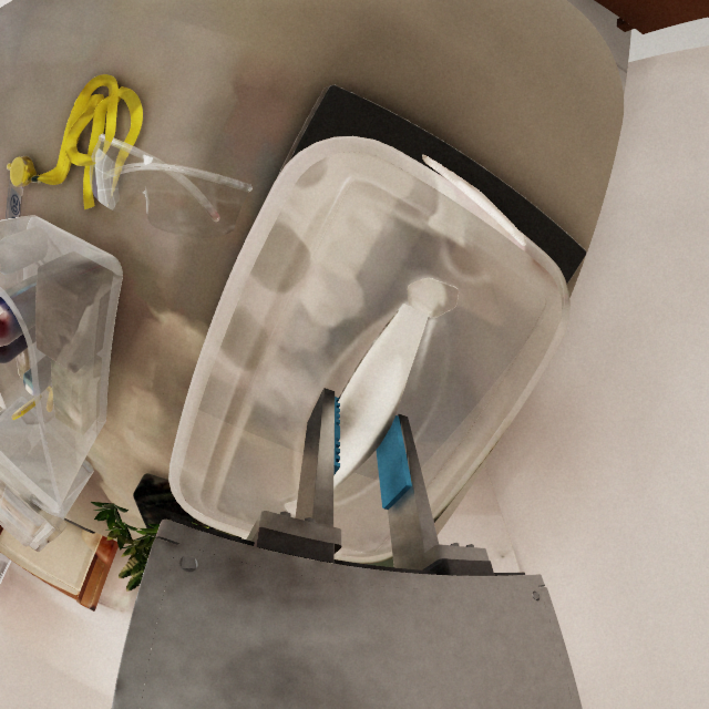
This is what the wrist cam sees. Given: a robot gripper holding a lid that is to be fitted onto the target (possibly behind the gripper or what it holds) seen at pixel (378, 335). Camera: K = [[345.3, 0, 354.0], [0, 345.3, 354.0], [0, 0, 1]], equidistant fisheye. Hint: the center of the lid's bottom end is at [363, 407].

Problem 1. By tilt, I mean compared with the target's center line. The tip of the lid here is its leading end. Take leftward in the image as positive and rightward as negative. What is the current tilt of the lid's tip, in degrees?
9°

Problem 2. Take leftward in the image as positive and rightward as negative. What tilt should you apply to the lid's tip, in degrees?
-9°

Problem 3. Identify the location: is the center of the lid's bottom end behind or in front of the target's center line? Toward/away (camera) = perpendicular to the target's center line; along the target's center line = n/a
Behind

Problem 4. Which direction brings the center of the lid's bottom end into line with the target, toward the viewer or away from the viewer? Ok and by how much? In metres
0.014 m toward

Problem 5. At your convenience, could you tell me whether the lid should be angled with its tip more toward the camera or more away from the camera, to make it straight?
Toward

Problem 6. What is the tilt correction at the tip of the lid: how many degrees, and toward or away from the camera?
7° toward the camera

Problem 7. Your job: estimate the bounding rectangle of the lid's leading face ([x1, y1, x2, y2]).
[161, 108, 583, 563]

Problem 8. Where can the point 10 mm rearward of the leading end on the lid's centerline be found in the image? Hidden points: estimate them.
[366, 416]

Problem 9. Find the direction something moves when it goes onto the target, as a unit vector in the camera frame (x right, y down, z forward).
[0.01, -0.49, 0.87]

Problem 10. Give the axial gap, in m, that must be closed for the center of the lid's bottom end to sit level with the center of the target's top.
0.061 m

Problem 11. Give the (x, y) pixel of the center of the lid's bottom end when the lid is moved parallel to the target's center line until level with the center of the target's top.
[362, 354]

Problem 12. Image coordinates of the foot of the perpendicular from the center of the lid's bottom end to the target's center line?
[383, 385]

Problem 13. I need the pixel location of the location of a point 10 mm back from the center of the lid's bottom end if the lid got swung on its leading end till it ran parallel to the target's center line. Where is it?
[363, 418]
